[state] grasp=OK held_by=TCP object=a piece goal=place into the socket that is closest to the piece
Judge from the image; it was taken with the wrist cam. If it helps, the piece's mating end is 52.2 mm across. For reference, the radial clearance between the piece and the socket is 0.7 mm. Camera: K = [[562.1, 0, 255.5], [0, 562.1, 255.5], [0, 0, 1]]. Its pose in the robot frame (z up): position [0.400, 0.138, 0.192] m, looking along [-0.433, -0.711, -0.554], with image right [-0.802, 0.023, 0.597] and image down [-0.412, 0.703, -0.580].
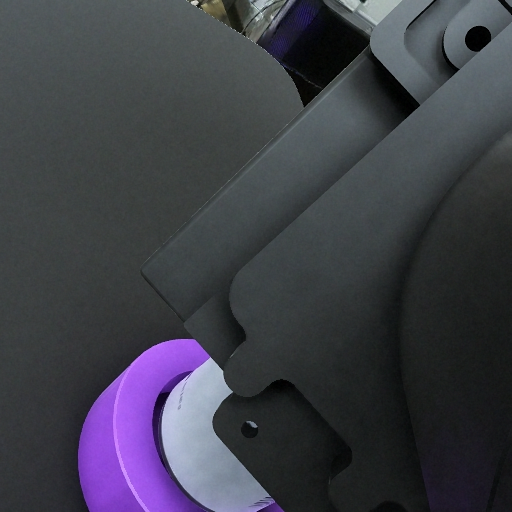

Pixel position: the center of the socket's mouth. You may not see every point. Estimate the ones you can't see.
(216, 435)
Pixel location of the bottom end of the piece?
(218, 443)
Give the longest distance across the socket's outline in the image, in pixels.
148 px
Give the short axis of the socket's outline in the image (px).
110 px
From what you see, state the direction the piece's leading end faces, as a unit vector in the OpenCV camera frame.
[-0.61, 0.57, 0.55]
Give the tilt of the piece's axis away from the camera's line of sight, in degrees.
42°
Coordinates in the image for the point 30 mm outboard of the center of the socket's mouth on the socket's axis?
(264, 400)
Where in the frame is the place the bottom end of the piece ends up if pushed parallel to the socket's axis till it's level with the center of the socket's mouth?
(214, 446)
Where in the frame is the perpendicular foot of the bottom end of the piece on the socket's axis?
(220, 432)
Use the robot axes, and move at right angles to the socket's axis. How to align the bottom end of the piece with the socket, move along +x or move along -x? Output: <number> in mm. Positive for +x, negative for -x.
-0.7
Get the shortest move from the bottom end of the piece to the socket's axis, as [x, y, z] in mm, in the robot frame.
[-0.7, -4.7, 0.0]
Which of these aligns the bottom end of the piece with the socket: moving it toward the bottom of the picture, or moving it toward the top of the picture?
Up
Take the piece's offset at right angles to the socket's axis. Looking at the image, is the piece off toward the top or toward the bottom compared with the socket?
It's off toward the bottom of the image.
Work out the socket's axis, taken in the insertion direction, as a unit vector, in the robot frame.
[0.00, 0.00, -1.00]
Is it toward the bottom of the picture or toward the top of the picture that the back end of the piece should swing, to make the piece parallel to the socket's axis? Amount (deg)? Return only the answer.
Up, 1°
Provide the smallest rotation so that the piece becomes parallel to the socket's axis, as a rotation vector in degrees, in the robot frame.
[0, 1, 0]
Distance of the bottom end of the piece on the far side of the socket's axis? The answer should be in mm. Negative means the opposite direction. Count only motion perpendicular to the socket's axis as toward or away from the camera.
-3.8
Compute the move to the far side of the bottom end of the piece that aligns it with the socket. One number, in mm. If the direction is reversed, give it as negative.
+3.8
